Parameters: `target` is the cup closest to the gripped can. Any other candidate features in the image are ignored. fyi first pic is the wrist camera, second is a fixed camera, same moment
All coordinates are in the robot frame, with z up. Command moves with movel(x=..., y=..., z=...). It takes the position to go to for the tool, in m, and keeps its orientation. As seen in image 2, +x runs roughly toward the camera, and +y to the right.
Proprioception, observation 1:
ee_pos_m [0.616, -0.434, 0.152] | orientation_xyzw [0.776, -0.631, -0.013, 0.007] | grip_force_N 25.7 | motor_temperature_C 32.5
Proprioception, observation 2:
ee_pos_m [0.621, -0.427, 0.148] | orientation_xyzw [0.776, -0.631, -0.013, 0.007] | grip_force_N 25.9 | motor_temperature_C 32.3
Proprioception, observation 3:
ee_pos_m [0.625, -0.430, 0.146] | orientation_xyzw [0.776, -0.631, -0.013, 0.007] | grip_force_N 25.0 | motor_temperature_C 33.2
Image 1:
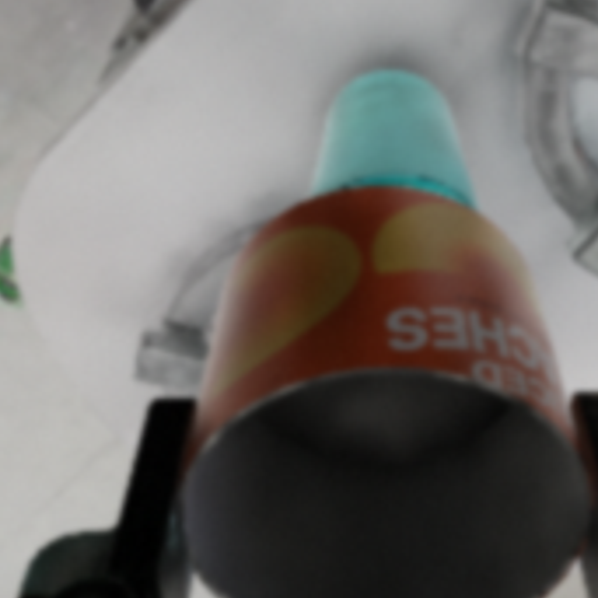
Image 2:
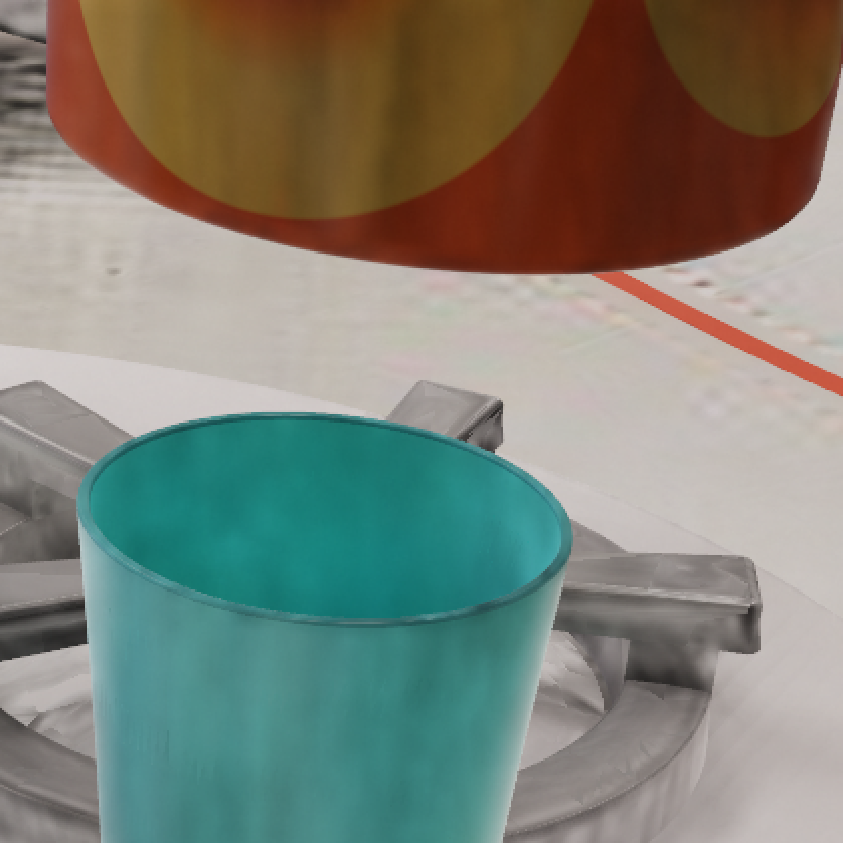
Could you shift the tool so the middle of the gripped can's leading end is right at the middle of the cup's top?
movel(x=0.613, y=-0.436, z=0.105)
